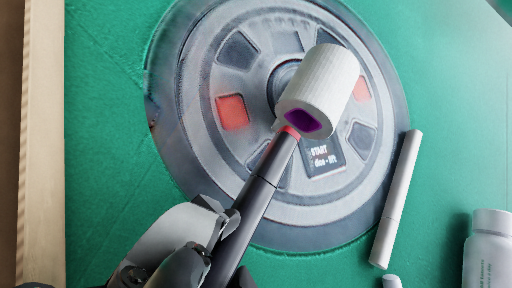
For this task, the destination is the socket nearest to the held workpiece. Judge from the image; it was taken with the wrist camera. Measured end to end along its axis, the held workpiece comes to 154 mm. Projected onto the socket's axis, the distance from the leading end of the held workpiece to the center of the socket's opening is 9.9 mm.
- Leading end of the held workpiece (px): [290, 131]
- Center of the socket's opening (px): [302, 121]
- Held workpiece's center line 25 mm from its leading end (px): [271, 165]
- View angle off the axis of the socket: 58.6°
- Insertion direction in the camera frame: [0.47, -0.80, 0.36]
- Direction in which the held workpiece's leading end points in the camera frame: [0.47, -0.79, 0.40]
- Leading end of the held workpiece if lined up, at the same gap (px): [295, 133]
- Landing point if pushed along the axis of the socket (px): [296, 119]

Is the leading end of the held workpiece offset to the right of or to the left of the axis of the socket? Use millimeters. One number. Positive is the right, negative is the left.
-3.6

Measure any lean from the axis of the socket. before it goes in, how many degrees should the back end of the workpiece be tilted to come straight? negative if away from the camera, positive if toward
-2.4°
